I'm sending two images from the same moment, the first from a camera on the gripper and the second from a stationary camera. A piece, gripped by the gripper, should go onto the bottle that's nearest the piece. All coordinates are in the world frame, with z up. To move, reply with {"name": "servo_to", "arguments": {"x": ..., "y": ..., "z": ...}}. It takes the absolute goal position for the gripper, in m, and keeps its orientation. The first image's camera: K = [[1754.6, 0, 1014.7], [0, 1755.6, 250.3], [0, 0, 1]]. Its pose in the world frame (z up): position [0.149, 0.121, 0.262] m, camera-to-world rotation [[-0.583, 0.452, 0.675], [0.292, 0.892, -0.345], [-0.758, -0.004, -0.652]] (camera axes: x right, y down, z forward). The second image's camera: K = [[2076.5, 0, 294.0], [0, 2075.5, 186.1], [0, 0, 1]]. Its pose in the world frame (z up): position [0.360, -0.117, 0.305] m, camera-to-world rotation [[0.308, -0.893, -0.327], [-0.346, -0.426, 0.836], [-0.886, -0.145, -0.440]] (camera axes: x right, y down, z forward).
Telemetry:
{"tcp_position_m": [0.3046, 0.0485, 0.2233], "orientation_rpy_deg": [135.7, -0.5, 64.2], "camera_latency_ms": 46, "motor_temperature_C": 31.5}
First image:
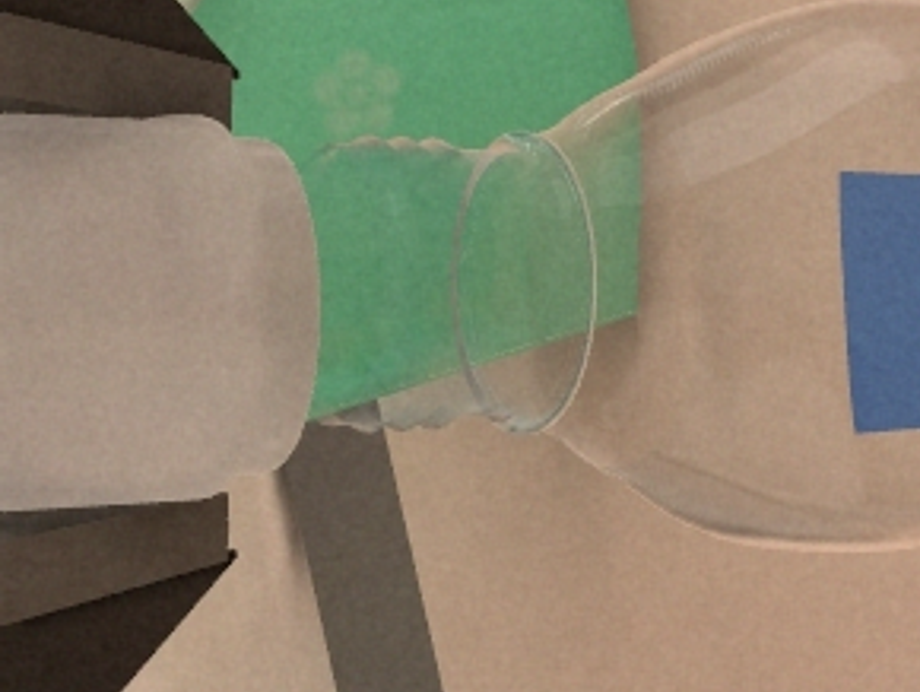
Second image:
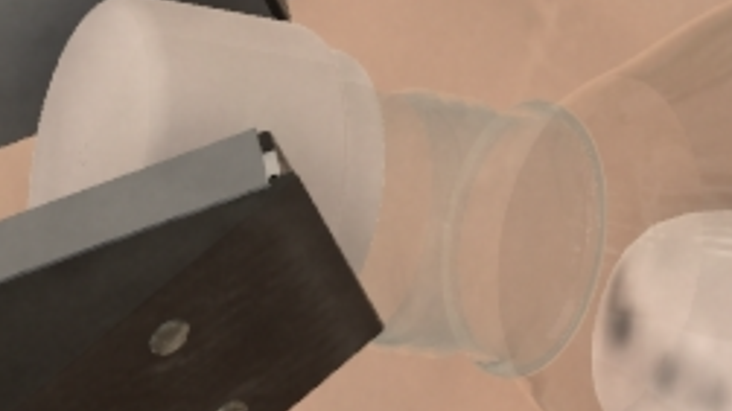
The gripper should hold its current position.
{"name": "servo_to", "arguments": {"x": 0.3046, "y": 0.0485, "z": 0.2233}}

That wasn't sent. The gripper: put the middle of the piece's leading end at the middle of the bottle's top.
{"name": "servo_to", "arguments": {"x": 0.3042, "y": 0.0467, "z": 0.2157}}
